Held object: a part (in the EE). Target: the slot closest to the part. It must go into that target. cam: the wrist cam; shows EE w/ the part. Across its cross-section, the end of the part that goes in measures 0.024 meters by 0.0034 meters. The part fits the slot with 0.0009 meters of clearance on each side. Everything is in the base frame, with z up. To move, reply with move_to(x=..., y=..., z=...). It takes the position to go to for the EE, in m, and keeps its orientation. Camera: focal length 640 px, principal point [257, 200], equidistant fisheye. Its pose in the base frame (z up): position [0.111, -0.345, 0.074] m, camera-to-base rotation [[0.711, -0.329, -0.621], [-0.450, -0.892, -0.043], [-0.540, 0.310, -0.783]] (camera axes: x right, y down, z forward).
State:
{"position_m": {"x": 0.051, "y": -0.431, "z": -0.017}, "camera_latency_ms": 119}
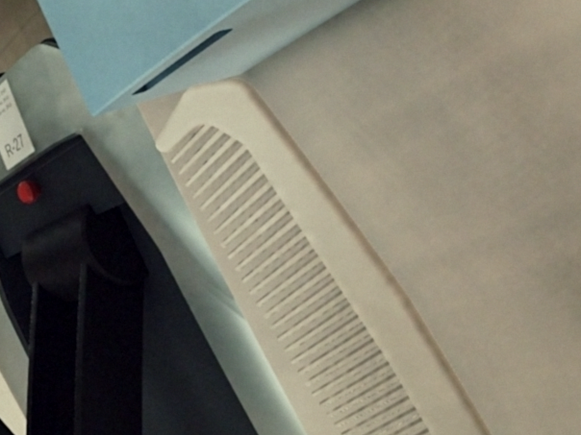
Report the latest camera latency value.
119 ms
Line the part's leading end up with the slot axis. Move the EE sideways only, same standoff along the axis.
move_to(x=0.049, y=-0.431, z=-0.020)
